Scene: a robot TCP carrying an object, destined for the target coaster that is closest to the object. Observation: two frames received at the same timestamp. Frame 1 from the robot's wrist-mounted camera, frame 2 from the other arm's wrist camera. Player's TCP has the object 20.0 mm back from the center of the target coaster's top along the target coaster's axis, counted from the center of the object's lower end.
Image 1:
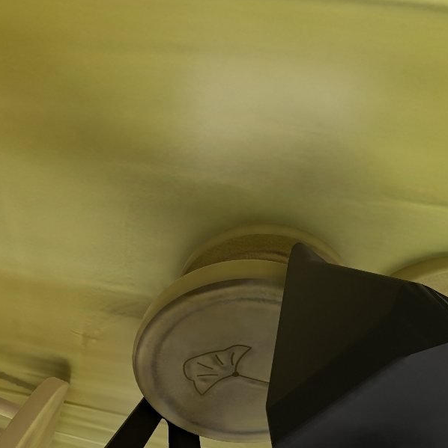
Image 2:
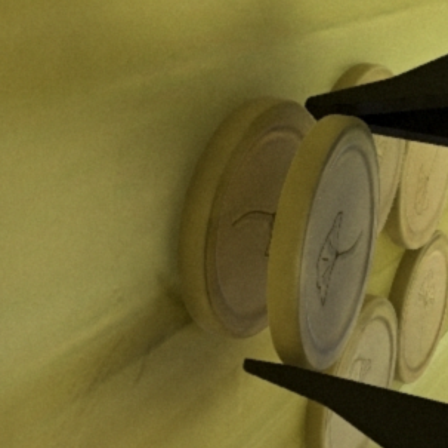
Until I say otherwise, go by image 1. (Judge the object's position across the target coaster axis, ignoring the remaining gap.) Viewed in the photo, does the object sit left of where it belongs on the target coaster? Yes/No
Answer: Yes
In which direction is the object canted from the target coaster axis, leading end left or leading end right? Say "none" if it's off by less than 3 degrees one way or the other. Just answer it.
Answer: left
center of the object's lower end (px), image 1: (246, 350)
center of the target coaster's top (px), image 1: (264, 312)
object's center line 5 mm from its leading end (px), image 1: (247, 361)
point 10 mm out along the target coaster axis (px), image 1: (264, 330)
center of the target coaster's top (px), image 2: (271, 218)
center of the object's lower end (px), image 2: (316, 239)
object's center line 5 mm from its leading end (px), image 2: (331, 241)
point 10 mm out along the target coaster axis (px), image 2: (298, 224)
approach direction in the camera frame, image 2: [-0.93, -0.15, 0.34]
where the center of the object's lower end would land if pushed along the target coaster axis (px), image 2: (260, 227)
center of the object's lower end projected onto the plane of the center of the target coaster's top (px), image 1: (248, 311)
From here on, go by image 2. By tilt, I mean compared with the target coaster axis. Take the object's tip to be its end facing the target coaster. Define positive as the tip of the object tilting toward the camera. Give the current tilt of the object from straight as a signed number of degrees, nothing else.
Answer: 6
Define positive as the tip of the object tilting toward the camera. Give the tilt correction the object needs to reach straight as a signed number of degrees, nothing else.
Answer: -6
